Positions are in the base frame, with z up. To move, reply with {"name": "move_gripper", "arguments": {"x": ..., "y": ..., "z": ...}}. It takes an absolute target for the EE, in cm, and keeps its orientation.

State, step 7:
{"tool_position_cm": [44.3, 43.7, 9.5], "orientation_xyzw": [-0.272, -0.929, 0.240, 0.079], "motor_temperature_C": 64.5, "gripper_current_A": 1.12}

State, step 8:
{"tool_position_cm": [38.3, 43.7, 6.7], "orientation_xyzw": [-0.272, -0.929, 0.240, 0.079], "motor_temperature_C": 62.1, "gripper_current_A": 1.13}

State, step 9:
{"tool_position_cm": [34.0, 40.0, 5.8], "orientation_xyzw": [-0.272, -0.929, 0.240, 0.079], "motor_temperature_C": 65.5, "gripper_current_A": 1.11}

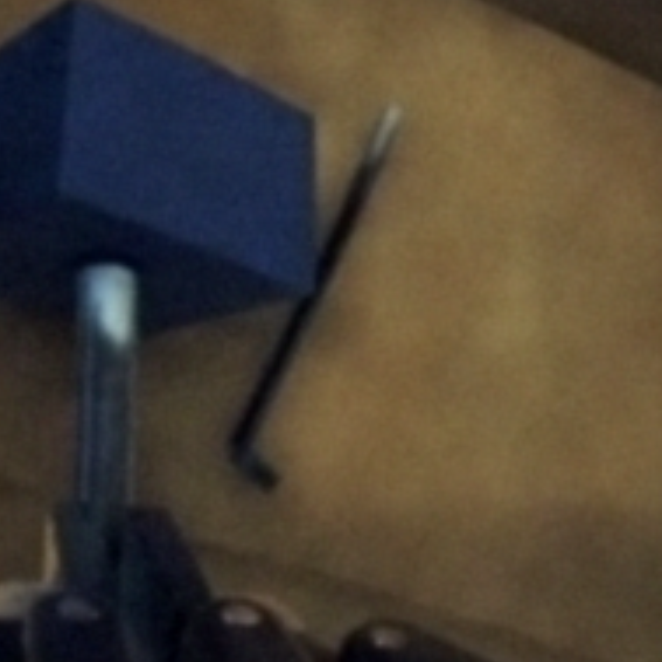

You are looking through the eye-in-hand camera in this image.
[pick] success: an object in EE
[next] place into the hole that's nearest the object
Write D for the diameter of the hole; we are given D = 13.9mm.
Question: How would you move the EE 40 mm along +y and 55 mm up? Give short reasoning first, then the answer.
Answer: Now at [34.0, 40.0, 5.8]
Move by [0.0, 4.0, 5.5]
x: 34.0 + 0.0 = 34.0
y: 40.0 + 4.0 = 44.0
z: 5.8 + 5.5 = 11.3
Final answer: {"name": "move_gripper", "arguments": {"x": 34.0, "y": 44.0, "z": 11.3}}
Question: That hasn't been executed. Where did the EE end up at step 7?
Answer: [44.3, 43.7, 9.5]
